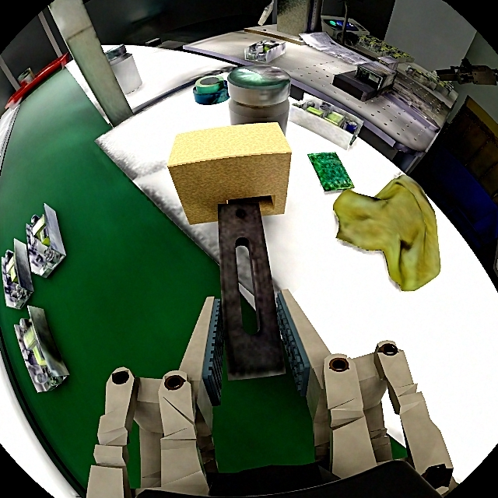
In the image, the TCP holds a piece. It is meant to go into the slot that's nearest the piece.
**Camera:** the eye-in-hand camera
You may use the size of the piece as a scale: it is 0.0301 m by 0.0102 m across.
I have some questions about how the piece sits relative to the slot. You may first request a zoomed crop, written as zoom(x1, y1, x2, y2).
zoom(160, 160, 350, 350)
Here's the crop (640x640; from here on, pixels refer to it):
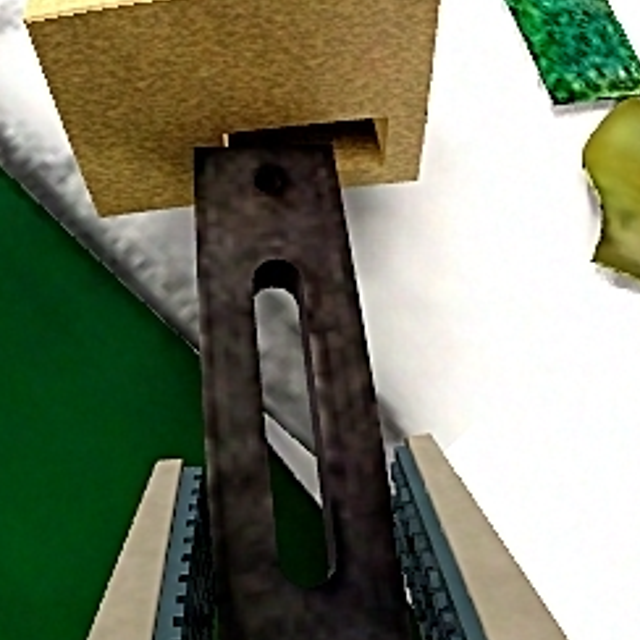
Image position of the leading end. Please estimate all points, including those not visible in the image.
(262, 161)
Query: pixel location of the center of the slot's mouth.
(307, 150)
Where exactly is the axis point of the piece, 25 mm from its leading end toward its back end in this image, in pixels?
(271, 254)
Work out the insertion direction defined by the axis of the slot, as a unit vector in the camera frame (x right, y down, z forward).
[-0.11, -0.84, 0.53]
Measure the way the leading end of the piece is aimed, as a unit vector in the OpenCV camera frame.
[-0.10, -0.86, 0.50]
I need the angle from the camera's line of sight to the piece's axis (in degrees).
49
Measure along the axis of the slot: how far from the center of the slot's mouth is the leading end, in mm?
1.6 mm
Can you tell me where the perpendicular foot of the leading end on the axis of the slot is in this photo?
(308, 155)
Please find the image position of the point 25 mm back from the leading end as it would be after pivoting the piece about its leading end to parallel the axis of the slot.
(272, 252)
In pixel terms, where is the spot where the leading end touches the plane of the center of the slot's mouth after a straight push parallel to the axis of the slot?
(261, 155)
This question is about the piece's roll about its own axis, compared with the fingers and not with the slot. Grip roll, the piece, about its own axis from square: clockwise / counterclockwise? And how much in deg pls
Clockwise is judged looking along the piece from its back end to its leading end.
6 degrees clockwise
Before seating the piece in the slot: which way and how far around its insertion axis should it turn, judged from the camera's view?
counterclockwise 7°
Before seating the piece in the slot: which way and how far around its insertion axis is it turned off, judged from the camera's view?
clockwise 7°
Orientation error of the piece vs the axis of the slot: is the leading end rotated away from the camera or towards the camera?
Towards
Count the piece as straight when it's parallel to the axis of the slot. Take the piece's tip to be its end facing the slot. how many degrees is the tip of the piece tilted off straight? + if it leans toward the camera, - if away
+2°
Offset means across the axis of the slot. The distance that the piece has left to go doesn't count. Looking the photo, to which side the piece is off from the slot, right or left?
Left
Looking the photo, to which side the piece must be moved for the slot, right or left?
Right
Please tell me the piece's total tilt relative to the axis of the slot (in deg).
2
